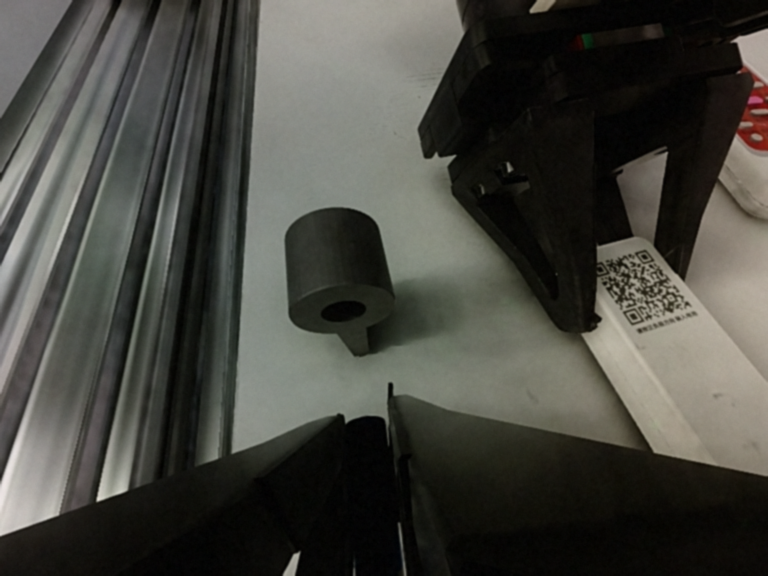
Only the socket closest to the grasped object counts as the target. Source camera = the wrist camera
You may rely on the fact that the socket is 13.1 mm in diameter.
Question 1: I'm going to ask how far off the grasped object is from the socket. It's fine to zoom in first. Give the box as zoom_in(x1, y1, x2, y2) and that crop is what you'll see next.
zoom_in(220, 166, 630, 576)
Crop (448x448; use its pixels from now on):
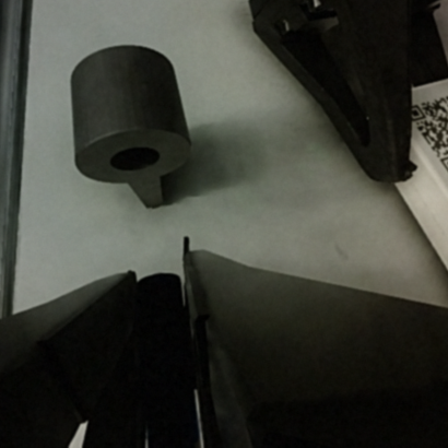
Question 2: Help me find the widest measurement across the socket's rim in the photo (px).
50 px
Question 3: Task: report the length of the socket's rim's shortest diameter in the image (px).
22 px
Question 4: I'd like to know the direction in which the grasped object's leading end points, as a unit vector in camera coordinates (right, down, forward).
[-0.13, -0.80, 0.58]
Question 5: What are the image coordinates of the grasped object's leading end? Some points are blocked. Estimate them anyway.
(158, 274)
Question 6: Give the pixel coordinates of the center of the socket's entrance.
(135, 159)
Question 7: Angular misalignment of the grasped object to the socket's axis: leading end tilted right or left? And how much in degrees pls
right, 3.3 degrees
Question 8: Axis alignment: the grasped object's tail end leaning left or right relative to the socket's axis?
left
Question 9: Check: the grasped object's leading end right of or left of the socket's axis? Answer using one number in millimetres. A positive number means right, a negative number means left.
1.5
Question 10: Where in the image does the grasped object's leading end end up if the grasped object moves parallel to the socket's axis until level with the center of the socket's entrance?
(141, 165)
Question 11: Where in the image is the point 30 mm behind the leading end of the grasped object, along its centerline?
(173, 434)
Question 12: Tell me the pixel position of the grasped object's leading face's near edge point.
(157, 268)
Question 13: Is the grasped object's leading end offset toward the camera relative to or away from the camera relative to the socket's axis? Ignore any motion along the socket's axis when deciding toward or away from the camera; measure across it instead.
away
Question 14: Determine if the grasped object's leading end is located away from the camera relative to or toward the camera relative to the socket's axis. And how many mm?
away, 4.1 mm
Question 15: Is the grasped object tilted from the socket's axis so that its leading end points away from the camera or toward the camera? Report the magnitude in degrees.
away, 6.3 degrees
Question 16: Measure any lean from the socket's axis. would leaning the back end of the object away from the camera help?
yes
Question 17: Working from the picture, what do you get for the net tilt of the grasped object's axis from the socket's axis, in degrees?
7.1 degrees
